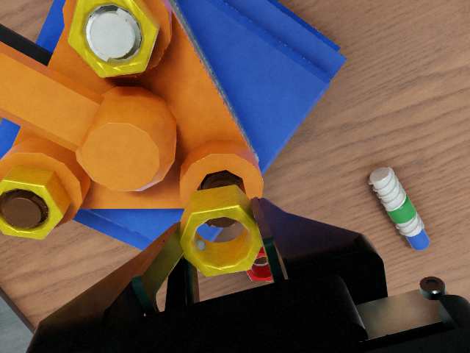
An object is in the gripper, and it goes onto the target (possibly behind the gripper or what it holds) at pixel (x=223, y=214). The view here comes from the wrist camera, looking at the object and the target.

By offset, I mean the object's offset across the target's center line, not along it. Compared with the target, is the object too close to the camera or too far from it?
Too close
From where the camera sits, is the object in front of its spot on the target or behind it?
in front
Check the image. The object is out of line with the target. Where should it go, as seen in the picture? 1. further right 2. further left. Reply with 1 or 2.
1
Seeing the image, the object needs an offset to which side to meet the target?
The right
